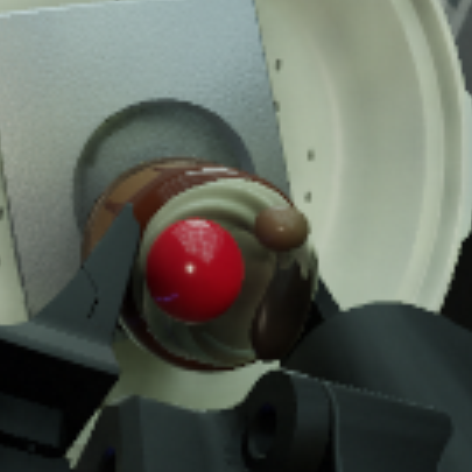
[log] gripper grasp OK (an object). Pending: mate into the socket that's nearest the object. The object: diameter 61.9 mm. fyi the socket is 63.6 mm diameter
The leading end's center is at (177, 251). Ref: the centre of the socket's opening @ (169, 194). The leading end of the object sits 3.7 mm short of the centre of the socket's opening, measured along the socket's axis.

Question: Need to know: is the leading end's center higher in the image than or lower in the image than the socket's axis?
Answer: lower
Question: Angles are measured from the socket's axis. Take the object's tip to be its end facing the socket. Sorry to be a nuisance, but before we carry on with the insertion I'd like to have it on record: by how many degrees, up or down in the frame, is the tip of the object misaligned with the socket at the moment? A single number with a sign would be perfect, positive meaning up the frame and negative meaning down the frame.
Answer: +5°
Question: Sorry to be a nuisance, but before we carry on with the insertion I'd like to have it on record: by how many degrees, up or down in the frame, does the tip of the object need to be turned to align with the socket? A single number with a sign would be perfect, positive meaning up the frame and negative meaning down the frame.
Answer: -5°
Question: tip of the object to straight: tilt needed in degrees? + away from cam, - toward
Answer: -2°
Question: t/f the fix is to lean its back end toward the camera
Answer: false
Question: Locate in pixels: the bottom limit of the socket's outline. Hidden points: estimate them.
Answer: (174, 291)
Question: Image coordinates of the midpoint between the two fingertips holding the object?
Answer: (214, 249)
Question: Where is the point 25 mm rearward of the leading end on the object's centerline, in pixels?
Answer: (198, 261)
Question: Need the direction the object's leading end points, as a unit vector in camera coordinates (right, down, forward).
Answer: [-0.30, -0.02, 0.95]
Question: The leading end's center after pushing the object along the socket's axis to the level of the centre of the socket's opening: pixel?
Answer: (174, 251)
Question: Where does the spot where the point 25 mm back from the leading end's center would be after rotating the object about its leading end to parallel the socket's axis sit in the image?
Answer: (201, 254)
